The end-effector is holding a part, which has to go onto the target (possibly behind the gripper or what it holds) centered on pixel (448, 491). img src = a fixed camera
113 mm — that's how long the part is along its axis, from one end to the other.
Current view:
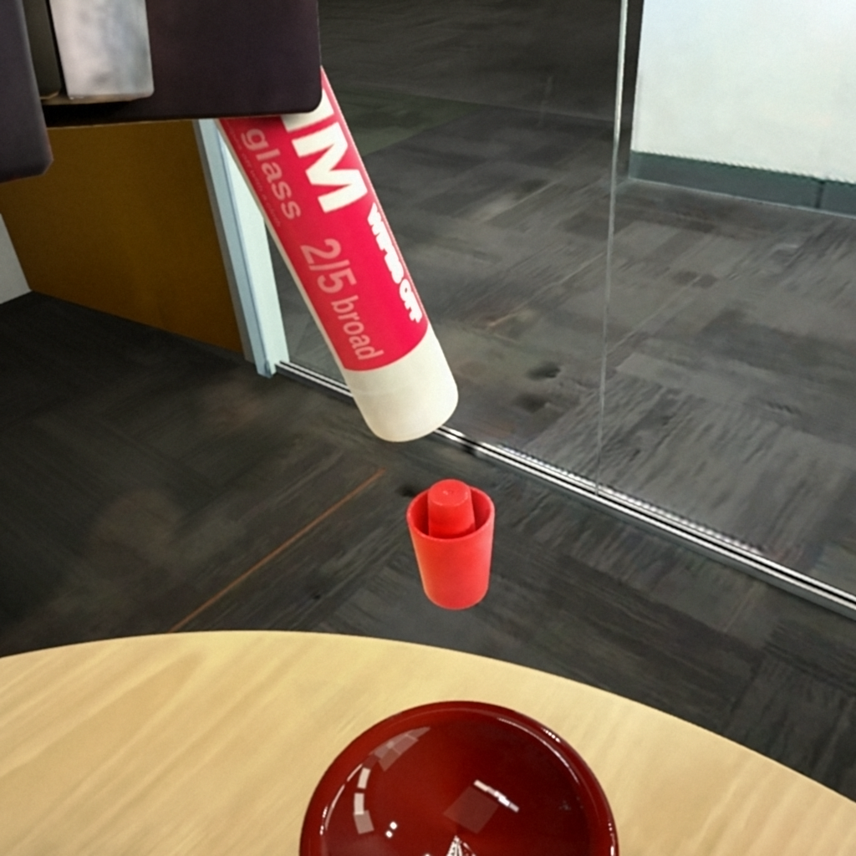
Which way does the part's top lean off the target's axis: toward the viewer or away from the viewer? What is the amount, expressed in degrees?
toward, 7°

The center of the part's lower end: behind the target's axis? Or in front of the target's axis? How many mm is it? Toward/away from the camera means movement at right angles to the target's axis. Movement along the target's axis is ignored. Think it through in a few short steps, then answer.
Leading end at (413, 408), target at (448, 491)
Gap along the axis ≈ 25.5 mm
Pushed straight on, it lands at (423, 511)
Its miss has a component of 17.7 px toward the viewer
Scale that way ≈ 3.03 px/mm
Offset = 17.7 / 3.03 = 5.8 mm
=> in front, 5.8 mm

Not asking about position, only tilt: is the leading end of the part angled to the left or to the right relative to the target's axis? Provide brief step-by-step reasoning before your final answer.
Leading end at (413, 408)
50 mm back along its center line: (303, 171)
If it were straight, that would be at (388, 139)
The difference has a component of 85.4 px to the left
At about 6.51 px/mm, that's 85.4 / 6.51 = 13.1 mm
Its top leans asin(13.1 / 50) = 15° that way, so its leading end points to the right
=> right

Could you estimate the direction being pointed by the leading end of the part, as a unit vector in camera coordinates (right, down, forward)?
[0.32, 0.70, 0.63]

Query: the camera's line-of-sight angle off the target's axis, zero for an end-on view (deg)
51°
